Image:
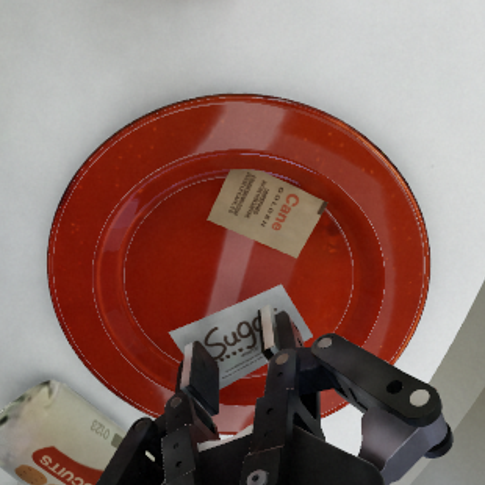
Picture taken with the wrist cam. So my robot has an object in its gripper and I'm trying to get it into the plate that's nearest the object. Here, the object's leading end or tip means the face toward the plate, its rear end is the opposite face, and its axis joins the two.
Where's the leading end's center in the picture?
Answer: (241, 339)
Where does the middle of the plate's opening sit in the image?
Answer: (230, 303)
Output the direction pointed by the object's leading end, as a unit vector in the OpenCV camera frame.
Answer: [0.03, -0.23, 0.97]
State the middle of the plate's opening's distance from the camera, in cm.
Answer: 25.4 cm
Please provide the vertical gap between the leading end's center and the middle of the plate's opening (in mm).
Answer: 53.4 mm
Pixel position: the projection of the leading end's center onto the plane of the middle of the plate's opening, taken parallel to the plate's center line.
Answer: (240, 288)
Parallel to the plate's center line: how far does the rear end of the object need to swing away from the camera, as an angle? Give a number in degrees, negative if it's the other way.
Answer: 8
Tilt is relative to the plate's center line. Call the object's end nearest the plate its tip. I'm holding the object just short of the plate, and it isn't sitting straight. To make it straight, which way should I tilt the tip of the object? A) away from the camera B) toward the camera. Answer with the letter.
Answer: B
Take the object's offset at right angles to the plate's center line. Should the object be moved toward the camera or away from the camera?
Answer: away from the camera
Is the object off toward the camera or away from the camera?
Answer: toward the camera
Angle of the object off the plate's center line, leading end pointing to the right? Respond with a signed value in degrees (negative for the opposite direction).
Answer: 5
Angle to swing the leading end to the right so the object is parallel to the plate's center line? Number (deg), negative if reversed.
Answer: -5
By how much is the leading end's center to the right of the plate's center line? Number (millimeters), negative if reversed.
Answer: 5.9
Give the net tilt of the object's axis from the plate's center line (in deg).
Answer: 9°
